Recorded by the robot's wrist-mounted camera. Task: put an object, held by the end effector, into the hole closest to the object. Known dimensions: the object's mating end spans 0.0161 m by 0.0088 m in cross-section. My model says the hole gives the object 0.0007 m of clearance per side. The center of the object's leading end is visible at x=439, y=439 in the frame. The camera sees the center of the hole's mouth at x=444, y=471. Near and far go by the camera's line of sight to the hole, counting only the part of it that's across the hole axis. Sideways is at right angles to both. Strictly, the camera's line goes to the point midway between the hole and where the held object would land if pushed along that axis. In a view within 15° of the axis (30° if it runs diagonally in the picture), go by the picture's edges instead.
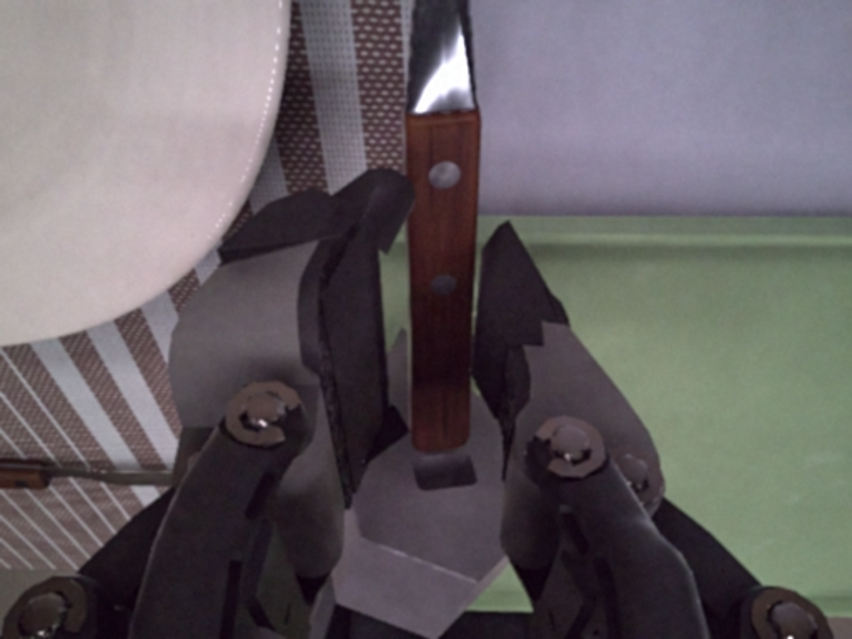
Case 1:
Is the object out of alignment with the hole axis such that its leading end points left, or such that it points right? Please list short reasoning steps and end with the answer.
Leading end at x=439, y=439
50 mm back along its center line: x=439, y=311
If it were straight, that would be at x=493, y=317
The difference has a component of 51.3 px left
At about 4.53 px/mm, that's 51.3 / 4.53 = 11.3 mm
Its tail end leans asin(11.3 / 50) = 13° that way, so its leading end points right
So: right
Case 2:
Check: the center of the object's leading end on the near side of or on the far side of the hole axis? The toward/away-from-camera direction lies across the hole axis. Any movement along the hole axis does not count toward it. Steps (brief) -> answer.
Leading end at x=439, y=439, hole at x=444, y=471
Gap along the axis ≈ 4.2 mm
Pushed straight in, it lands at x=435, y=447
Its miss has a component of 17.4 px to the far side
Scale that way ≈ 3.04 px/mm
Offset = 17.4 / 3.04 = 5.7 mm
So: far side
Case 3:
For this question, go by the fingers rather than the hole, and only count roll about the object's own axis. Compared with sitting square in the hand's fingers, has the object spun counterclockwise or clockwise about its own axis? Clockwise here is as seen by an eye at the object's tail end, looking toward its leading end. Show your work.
Across its leading end, its midline runs from x=414, y=442 to x=463, y=436
Square in the fingers, that would run from x=414, y=438 to x=463, y=439
So it's rolled about 9° counterclockwise
So: counterclockwise
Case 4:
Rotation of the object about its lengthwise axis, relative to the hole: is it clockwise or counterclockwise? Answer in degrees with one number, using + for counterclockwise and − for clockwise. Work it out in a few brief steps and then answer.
Across its leading end, its midline runs from x=414, y=442 to x=463, y=436
Matched to the hole, that would run from x=415, y=444 to x=462, y=433
So it's rolled about 7° clockwise
So: -7
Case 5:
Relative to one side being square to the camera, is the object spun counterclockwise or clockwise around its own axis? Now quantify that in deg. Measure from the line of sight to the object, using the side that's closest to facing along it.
counterclockwise, 9°
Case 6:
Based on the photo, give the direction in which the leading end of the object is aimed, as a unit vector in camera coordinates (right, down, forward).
[0.01, 0.69, 0.72]
